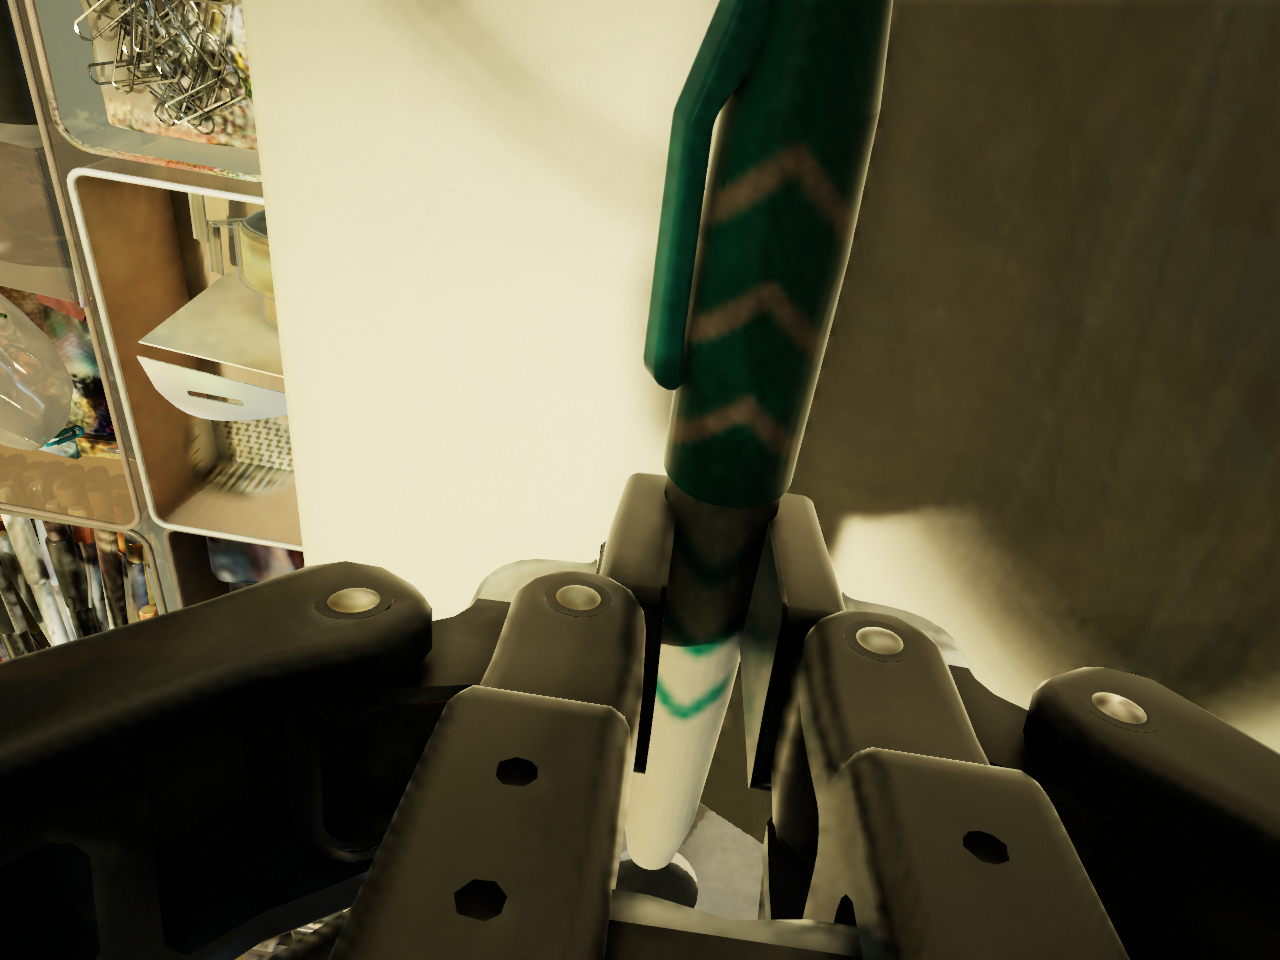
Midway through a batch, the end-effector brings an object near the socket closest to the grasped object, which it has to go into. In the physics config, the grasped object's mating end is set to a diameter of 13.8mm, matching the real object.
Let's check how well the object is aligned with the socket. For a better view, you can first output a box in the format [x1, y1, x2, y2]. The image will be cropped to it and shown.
[410, 530, 840, 960]
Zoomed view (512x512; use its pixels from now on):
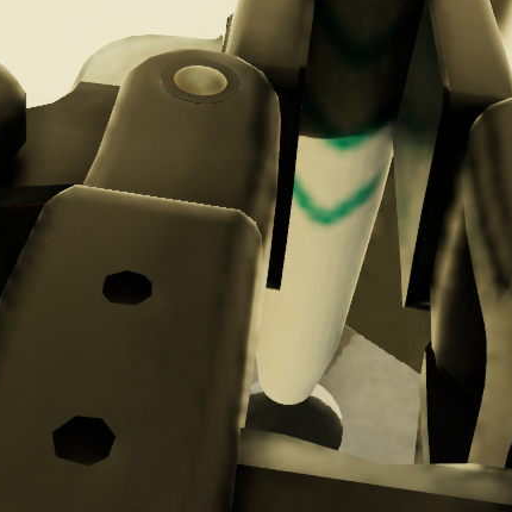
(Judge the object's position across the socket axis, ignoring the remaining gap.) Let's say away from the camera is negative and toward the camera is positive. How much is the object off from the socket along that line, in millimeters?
-6.3 mm
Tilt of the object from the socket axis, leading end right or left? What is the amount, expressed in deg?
left, 12°
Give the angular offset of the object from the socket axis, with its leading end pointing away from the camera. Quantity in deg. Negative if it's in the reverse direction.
5
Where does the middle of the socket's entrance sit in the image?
(282, 429)
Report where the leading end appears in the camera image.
(286, 379)
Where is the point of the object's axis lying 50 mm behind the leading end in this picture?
(332, 150)
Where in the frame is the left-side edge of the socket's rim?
(222, 442)
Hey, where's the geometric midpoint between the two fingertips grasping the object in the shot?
(354, 22)
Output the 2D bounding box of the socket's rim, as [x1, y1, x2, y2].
[222, 375, 342, 488]
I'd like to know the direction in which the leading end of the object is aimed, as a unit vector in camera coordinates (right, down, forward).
[-0.10, 0.80, 0.59]
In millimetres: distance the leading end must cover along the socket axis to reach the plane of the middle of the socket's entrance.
2.3 mm
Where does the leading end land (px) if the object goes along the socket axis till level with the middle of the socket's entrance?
(288, 388)
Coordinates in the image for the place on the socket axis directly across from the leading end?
(280, 419)
